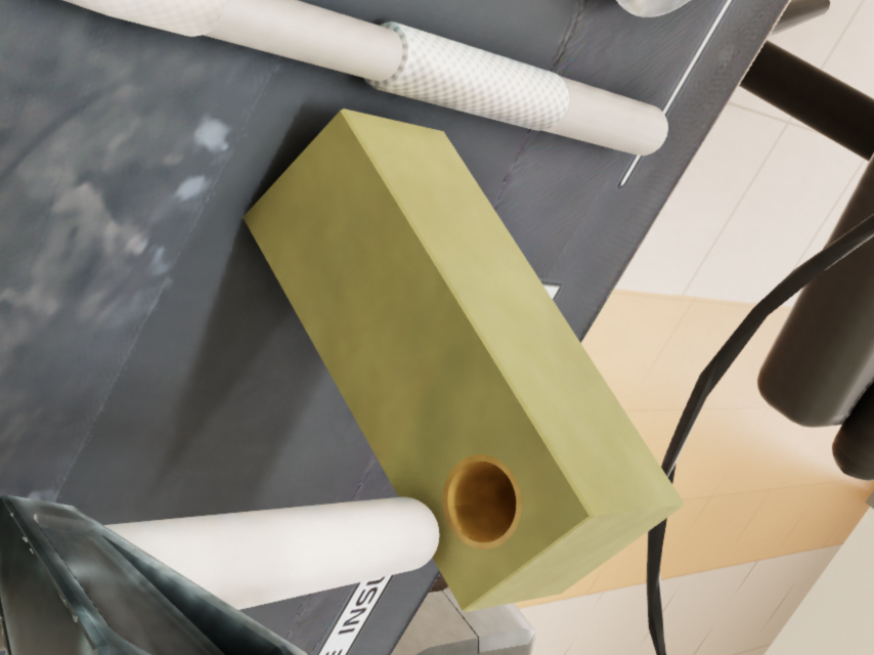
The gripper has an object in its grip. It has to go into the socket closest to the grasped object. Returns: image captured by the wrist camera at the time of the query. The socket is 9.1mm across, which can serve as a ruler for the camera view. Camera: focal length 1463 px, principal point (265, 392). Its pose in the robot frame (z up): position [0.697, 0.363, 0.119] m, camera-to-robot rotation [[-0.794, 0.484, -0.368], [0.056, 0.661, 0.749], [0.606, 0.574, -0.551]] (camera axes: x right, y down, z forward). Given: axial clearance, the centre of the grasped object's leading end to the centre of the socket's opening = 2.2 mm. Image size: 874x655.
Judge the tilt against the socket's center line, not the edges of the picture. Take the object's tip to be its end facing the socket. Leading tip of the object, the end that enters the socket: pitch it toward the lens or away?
Toward the lens
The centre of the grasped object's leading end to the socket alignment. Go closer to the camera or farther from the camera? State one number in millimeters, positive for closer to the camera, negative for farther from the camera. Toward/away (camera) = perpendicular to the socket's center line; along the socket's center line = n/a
+9.4
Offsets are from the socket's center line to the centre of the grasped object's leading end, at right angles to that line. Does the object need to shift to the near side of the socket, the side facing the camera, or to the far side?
near
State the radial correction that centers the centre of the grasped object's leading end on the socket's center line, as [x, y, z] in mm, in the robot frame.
[-4.9, -6.7, 5.0]
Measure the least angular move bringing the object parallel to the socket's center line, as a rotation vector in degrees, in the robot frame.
[7, 10, 11]
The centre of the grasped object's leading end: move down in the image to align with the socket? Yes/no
no
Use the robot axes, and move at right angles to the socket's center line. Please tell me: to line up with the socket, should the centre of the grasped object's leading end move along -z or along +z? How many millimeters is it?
+z, 5.0 mm
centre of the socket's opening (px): (481, 501)
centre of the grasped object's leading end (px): (404, 533)
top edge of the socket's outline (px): (476, 461)
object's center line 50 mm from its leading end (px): (195, 567)
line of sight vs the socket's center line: 34.1°
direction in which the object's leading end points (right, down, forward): [0.43, 0.03, 0.90]
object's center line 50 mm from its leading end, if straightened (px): (65, 573)
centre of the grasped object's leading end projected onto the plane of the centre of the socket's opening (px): (416, 532)
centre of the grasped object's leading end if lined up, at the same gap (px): (469, 503)
